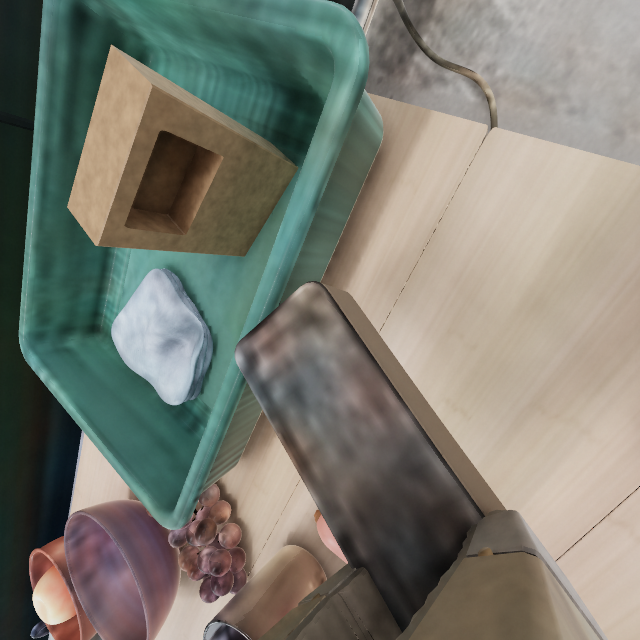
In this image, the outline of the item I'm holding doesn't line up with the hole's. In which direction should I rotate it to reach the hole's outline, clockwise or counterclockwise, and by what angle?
Counterclockwise, 9°.
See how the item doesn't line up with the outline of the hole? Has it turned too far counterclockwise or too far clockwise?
clockwise
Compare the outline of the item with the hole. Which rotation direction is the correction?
Counterclockwise
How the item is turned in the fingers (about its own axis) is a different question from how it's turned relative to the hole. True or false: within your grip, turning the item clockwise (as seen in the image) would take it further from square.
True
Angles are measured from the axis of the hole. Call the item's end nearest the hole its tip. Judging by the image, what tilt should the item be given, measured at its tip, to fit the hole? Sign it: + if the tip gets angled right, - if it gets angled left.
-9°
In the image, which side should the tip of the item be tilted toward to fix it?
Left
